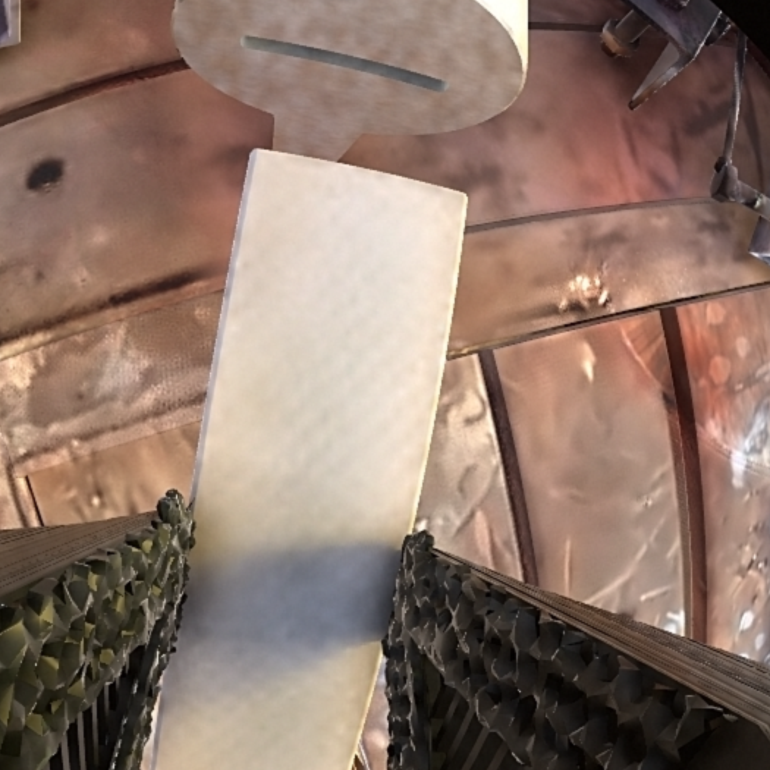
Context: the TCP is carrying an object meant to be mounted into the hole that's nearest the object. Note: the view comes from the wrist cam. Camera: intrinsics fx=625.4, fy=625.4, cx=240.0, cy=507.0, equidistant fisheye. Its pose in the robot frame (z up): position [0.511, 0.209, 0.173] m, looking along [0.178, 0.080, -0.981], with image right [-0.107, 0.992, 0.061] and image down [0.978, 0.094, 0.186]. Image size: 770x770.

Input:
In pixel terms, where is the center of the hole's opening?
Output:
[346, 61]

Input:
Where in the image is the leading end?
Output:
[361, 170]

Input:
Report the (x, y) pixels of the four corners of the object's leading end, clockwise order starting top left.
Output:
[252, 146], [468, 193], [463, 198], [252, 153]

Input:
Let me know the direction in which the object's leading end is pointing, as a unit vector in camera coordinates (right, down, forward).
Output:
[0.17, -0.97, -0.16]

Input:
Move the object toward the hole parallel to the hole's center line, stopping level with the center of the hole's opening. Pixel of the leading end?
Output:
[377, 57]

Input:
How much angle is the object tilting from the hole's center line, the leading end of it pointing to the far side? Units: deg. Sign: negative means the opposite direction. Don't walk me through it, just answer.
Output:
1

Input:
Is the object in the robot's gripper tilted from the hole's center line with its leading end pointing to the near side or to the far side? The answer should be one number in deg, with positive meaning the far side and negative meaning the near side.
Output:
1

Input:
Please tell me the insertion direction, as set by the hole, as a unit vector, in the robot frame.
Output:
[-1.00, 0.06, 0.00]

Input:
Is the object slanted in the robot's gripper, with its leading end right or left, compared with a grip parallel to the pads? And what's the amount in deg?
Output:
2° right

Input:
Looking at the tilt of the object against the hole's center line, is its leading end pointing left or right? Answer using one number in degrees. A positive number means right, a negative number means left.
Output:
0

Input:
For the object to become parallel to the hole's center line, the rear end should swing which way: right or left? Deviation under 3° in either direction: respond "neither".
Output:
neither

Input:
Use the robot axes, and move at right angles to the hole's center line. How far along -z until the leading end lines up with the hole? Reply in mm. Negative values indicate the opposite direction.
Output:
3.9

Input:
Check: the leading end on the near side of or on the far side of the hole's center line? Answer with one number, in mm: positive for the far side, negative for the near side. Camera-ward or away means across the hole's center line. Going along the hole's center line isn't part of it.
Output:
-3.1

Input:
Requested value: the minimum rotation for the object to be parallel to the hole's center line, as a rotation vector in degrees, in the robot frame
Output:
[0, 1, 0]

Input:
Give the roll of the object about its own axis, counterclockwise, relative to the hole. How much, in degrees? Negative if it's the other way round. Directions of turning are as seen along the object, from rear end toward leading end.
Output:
4

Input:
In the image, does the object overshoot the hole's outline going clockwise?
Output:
No.
